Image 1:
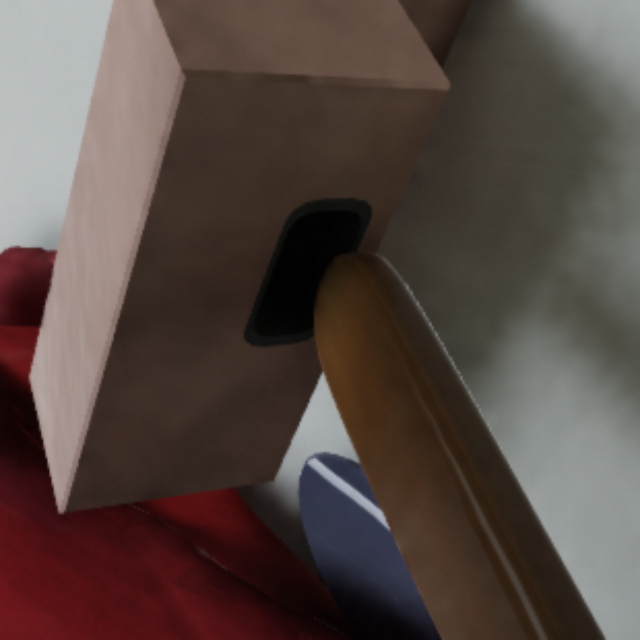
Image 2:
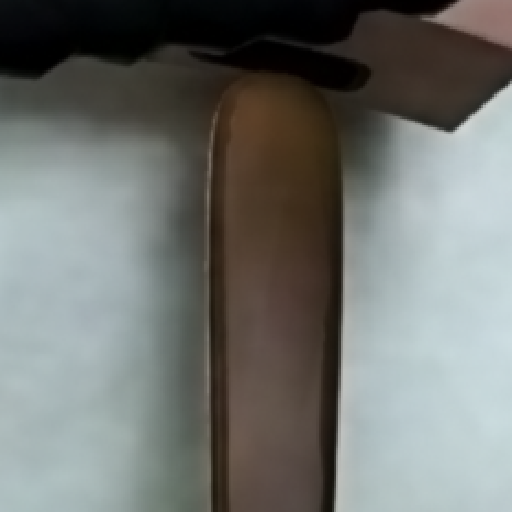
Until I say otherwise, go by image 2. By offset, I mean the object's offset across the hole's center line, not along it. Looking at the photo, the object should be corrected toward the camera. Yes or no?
Yes
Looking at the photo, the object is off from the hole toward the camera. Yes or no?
No
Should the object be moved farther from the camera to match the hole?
No
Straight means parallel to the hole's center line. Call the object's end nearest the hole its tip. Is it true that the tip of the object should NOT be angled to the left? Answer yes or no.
yes
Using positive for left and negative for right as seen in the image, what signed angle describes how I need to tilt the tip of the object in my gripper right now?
-4°
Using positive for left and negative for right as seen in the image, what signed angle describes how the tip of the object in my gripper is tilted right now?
4°
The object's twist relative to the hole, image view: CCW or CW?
CCW
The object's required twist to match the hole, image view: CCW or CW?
CW
